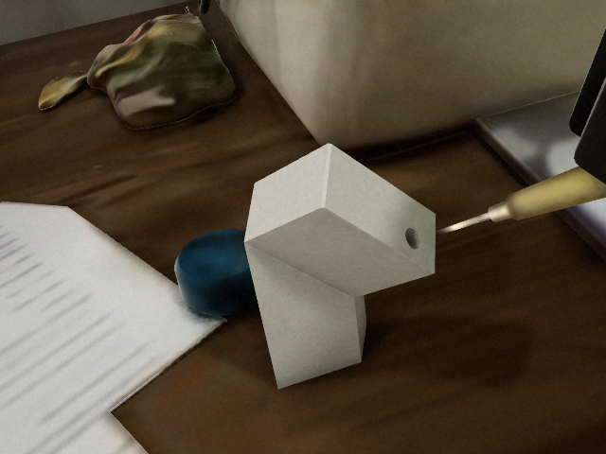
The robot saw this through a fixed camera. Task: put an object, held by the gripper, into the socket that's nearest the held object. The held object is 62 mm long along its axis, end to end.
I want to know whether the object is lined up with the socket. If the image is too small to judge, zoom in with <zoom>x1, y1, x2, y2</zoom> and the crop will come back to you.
<zoom>360, 150, 550, 340</zoom>
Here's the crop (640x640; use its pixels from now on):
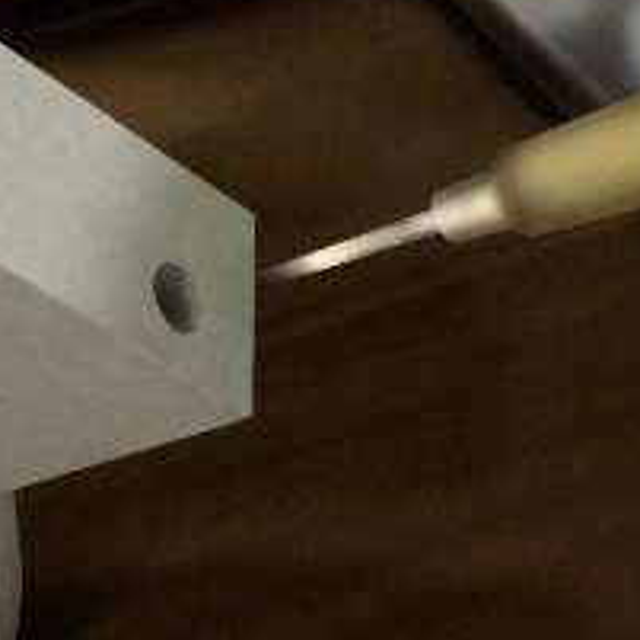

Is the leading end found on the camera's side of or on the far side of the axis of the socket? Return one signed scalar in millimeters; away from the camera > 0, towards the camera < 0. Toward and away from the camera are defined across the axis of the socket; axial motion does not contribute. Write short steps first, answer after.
Leading end at (253, 282), socket at (178, 298)
Gap along the axis ≈ 0.9 mm
Pushed straight in, it lands at (243, 286)
Its miss has a component of 65.8 px away from the camera
Scale that way ≈ 7.39 px/mm
Offset = 65.8 / 7.39 = 8.9 mm
Answer: 8.9

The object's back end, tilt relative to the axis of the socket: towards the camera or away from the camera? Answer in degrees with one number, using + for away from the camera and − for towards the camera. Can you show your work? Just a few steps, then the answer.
Leading end at (253, 282)
30 mm back along its center line: (623, 157)
If it were straight, that would be at (615, 154)
The difference has a component of 5.9 px away from the camera
At about 6.13 px/mm, that's 5.9 / 6.13 = 1.0 mm
Its back end leans asin(1.0 / 30) = 2° that way, so its leading end points towards the camera
Answer: 2

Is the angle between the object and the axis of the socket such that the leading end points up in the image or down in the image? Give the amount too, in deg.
1 degree up

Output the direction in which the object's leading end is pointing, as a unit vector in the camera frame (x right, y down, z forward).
[-0.70, 0.29, 0.65]

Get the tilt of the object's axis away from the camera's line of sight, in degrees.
60
